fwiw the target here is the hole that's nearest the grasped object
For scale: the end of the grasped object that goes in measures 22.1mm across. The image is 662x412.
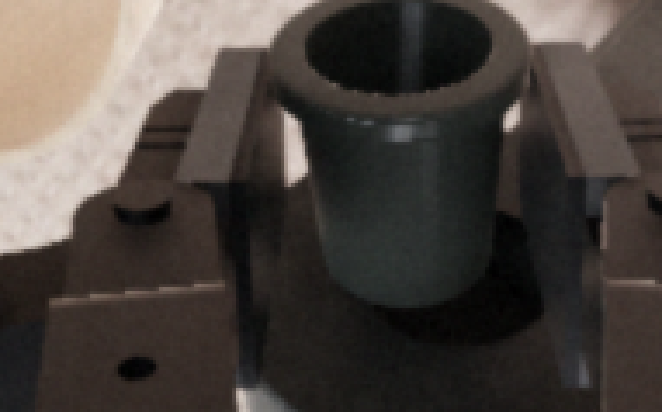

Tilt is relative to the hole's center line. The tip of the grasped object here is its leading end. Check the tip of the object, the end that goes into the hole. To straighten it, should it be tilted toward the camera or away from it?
Away from it
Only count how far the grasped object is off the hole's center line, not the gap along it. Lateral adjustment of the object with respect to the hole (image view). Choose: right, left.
Right
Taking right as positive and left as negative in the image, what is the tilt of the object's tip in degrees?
-2°
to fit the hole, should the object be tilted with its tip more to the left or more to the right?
right
